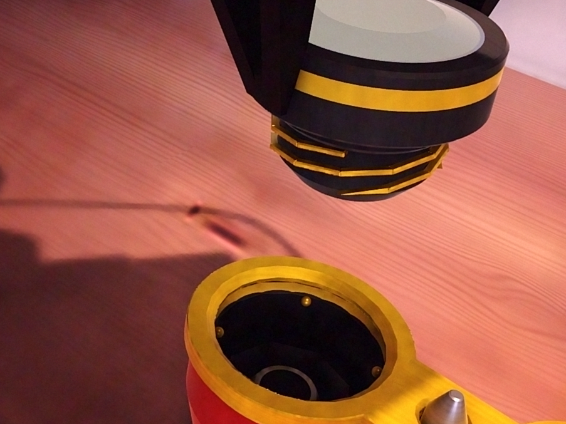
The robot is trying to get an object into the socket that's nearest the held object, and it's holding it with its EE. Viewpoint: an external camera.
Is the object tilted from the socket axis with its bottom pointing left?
No
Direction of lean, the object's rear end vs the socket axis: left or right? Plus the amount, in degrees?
Left, 5°
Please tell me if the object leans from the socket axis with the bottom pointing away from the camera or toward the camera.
Away
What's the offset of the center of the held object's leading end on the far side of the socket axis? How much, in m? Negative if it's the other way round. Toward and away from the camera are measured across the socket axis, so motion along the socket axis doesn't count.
0.0189
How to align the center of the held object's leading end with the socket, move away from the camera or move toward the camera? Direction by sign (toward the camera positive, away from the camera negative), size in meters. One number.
0.0189
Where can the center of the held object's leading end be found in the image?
(351, 168)
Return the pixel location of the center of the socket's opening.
(303, 326)
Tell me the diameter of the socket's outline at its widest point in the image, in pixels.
191 px
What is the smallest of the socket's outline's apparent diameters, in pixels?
124 px
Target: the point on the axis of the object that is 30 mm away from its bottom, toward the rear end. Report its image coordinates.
(373, 43)
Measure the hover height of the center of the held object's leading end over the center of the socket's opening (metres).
0.0332 m
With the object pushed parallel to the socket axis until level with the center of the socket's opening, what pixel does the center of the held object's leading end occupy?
(318, 280)
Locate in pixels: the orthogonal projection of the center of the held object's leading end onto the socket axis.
(337, 209)
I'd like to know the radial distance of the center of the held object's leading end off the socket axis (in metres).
0.0189 m
